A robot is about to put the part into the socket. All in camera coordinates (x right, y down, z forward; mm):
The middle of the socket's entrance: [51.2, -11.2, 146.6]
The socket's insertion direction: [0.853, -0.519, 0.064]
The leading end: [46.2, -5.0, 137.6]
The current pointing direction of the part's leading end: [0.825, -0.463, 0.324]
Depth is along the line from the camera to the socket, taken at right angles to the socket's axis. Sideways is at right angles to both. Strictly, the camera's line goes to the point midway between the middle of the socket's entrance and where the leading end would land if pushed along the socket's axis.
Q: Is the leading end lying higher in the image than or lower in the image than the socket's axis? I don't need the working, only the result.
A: Lower
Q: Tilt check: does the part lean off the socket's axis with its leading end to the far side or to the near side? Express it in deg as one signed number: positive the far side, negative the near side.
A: 15
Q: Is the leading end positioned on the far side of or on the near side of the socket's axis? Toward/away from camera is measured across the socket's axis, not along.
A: Near side
